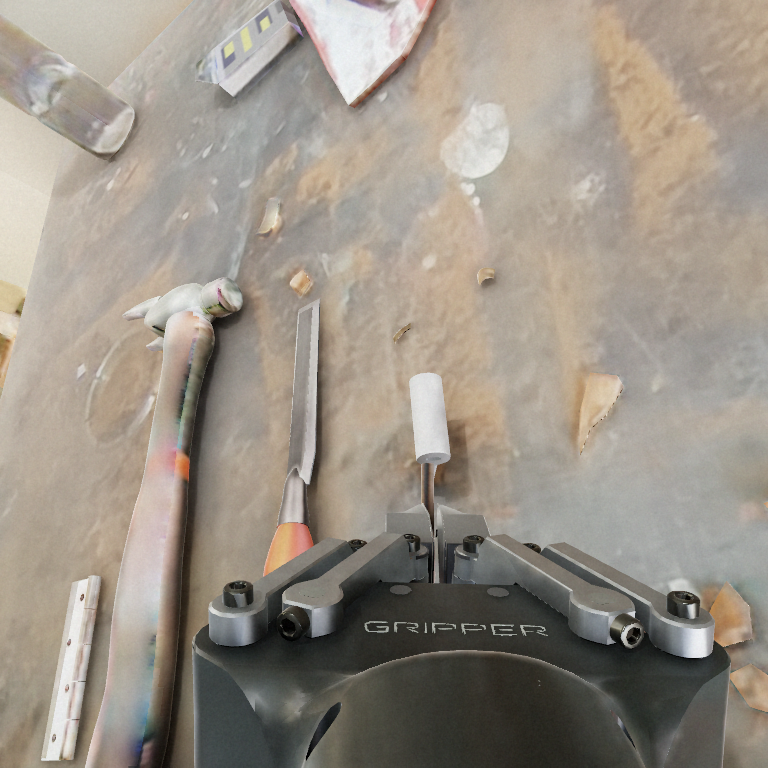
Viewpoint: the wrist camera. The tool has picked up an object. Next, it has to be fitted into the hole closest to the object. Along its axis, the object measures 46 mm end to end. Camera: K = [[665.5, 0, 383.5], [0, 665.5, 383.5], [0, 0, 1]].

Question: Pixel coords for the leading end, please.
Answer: (427, 463)
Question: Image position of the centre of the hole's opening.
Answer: (433, 459)
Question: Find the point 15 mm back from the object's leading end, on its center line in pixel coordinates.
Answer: (428, 504)
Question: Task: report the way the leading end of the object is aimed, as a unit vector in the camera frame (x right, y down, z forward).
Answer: [0.02, -0.88, 0.48]
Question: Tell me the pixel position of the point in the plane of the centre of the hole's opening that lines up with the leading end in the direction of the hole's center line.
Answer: (426, 454)
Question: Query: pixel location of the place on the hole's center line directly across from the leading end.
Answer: (434, 468)
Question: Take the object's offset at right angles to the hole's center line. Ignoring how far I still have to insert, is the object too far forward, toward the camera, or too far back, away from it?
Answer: It's too far forward.
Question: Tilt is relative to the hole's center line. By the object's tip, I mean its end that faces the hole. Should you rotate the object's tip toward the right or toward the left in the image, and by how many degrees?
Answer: Toward the left, 4°
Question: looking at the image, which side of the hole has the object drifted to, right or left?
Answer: left
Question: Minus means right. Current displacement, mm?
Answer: 2.4 mm
